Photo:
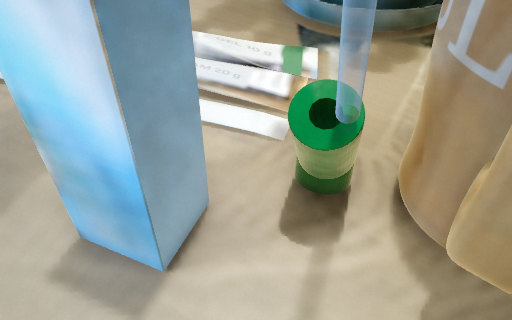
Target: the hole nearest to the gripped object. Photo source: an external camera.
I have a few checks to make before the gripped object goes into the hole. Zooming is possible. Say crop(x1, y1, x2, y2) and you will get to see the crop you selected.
crop(280, 40, 420, 180)
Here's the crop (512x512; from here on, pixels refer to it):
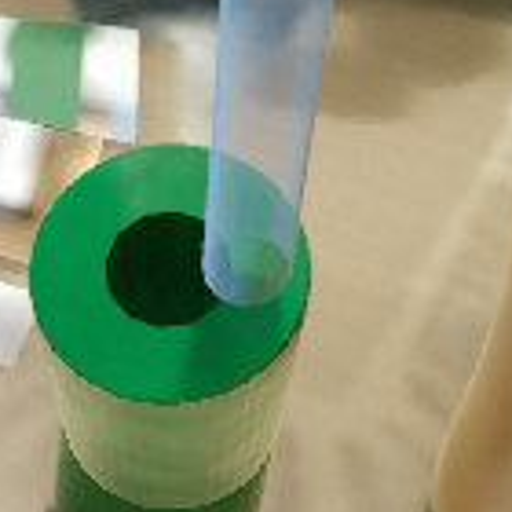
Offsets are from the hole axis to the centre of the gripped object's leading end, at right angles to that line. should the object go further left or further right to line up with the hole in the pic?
further left
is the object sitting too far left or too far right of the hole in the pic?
too far right
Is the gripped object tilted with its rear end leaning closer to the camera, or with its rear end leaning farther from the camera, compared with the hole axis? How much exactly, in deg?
14 deg farther
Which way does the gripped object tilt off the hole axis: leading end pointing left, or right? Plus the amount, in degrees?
1 deg left
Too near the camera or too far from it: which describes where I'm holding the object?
Too near the camera.
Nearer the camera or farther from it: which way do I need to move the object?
Farther from it.
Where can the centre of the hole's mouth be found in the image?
(167, 268)
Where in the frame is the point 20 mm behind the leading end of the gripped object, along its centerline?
(263, 121)
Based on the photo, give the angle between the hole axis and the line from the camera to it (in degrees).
22
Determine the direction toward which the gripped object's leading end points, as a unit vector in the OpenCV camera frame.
[0.12, 0.49, 0.86]
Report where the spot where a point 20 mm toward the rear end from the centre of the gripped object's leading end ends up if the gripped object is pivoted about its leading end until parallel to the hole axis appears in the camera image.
(257, 174)
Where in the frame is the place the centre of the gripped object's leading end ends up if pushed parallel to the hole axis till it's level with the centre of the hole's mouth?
(244, 286)
